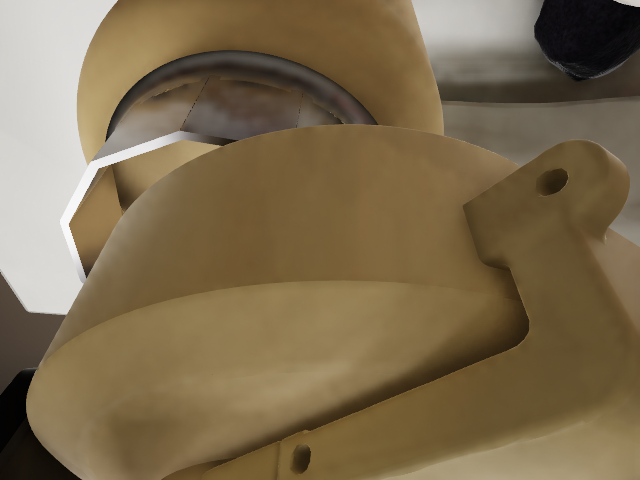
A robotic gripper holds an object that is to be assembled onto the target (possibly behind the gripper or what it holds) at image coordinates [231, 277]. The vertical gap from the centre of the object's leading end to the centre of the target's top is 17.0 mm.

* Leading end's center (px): (342, 330)

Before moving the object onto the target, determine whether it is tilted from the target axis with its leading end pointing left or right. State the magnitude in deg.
Left, 0.9°

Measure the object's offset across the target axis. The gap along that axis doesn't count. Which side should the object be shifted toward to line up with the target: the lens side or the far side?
the far side

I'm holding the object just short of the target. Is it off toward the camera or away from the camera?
It's off toward the camera.
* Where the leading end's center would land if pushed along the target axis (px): (344, 250)
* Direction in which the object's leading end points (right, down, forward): [0.04, -0.70, 0.72]
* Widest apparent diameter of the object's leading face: 496 px
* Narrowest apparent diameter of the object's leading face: 305 px
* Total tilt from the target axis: 0.9°
